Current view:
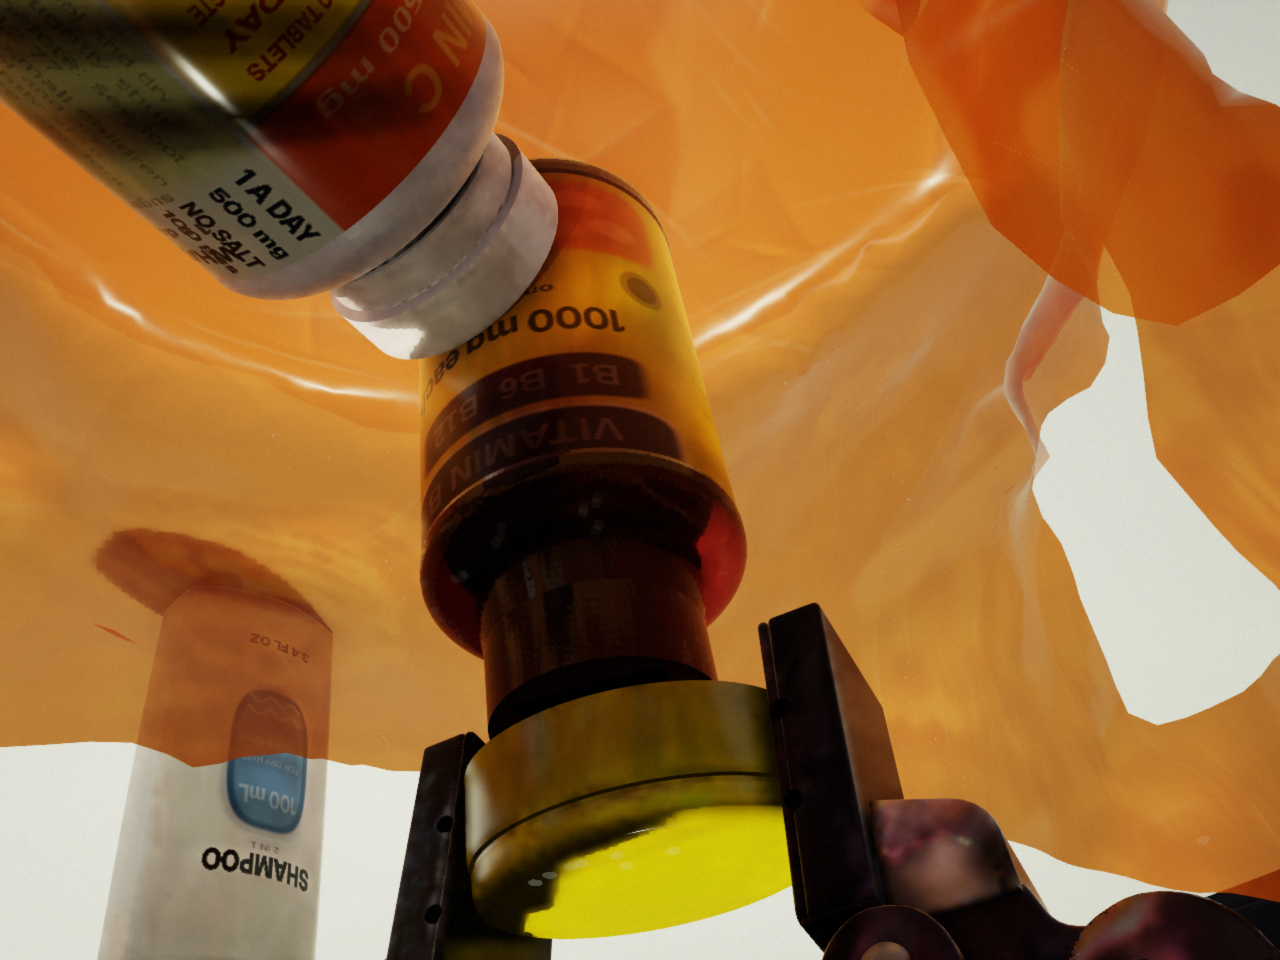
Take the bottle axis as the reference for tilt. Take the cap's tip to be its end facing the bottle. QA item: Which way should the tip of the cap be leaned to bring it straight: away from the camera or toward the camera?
The tip should be leaned 5° away from the camera.
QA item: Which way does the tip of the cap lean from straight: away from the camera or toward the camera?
The tip leans 5° toward the camera.
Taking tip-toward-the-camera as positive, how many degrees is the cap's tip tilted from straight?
5 degrees
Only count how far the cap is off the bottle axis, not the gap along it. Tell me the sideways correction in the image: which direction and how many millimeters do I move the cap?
Left, 3 mm
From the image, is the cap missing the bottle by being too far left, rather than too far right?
No
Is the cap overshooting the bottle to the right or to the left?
right
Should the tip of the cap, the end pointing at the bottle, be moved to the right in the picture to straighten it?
Yes
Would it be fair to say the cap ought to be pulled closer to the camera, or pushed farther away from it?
pushed
